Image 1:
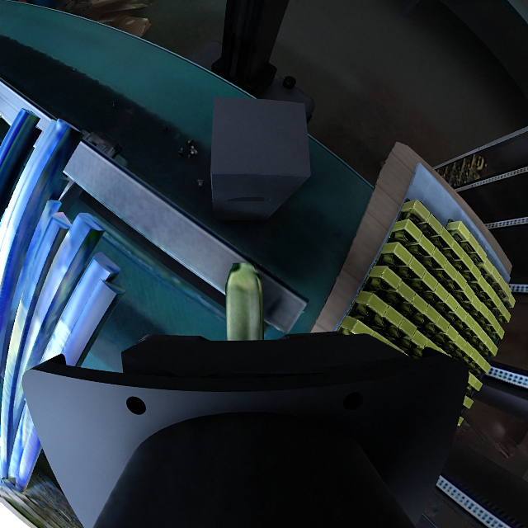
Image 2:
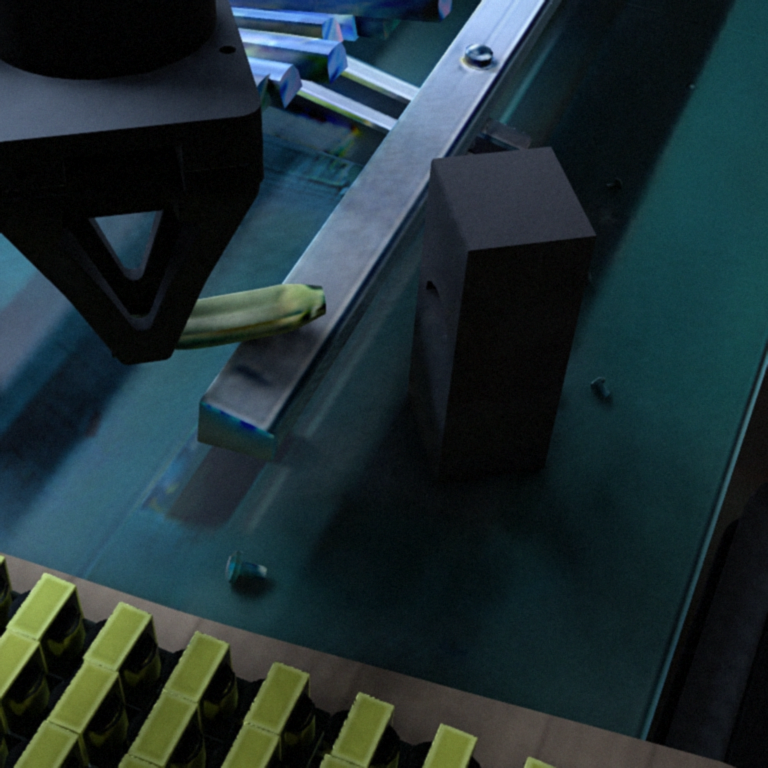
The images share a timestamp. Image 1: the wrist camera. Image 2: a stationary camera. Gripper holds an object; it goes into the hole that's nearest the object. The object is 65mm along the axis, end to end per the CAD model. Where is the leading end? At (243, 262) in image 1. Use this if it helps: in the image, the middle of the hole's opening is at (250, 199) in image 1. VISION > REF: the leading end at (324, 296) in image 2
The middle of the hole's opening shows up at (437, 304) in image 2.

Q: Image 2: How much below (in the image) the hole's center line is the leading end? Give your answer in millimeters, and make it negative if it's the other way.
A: -6
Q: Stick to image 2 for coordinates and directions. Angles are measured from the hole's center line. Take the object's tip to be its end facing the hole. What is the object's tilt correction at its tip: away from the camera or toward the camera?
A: The tip needs 4° away from the camera.
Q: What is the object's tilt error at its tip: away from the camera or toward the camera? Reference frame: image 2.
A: The tip is off by 4° toward the camera.
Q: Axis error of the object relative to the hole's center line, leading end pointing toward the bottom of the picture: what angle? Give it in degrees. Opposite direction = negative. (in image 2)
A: -4
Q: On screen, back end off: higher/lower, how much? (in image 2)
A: Lower, 4°
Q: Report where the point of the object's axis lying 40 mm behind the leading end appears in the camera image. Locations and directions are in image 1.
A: (244, 337)
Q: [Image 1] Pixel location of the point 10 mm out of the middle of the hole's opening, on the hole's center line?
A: (250, 217)
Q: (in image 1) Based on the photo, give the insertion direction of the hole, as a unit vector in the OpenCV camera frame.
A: [-0.02, -1.00, 0.02]
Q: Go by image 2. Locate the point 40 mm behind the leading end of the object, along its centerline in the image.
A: (192, 322)
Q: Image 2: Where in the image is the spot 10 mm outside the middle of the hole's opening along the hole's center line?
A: (405, 308)
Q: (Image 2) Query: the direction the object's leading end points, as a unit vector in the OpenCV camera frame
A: [0.97, -0.20, 0.12]
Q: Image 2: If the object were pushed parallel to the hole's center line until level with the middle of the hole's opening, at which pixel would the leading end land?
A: (434, 283)
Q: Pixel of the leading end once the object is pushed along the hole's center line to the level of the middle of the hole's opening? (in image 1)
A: (242, 196)
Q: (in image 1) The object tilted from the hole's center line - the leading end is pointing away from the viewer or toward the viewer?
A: Toward
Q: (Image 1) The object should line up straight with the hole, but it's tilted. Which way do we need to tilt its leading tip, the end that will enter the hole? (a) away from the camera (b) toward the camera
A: a
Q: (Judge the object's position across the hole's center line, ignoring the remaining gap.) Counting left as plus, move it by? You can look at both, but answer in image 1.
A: -4 mm
